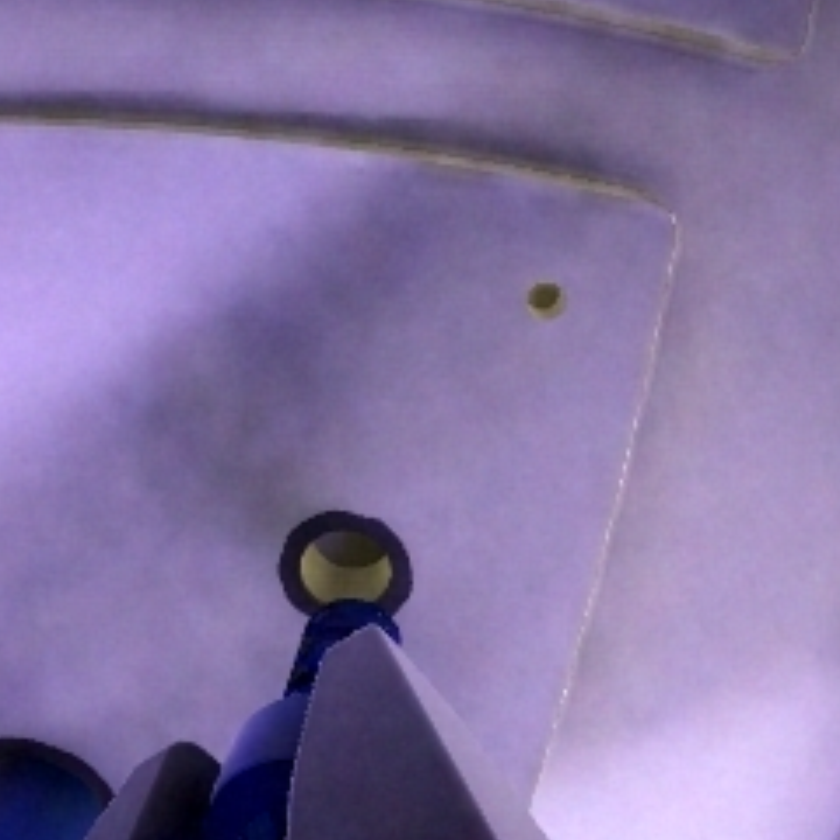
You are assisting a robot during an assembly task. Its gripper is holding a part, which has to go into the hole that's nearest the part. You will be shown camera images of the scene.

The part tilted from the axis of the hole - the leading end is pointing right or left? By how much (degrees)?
2° right
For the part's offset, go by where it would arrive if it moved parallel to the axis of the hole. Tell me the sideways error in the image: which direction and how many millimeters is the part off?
Right, 1.6 mm
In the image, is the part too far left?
No
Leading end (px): (352, 640)
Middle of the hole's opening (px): (345, 572)
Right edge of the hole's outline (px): (390, 579)
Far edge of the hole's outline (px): (338, 612)
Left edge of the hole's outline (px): (299, 565)
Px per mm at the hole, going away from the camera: 9.3
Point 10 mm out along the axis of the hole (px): (336, 622)
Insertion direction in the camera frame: [0.10, -0.51, 0.85]
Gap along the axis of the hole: 13.4 mm
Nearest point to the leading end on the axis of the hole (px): (332, 642)
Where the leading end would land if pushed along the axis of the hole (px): (362, 570)
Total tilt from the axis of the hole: 4°
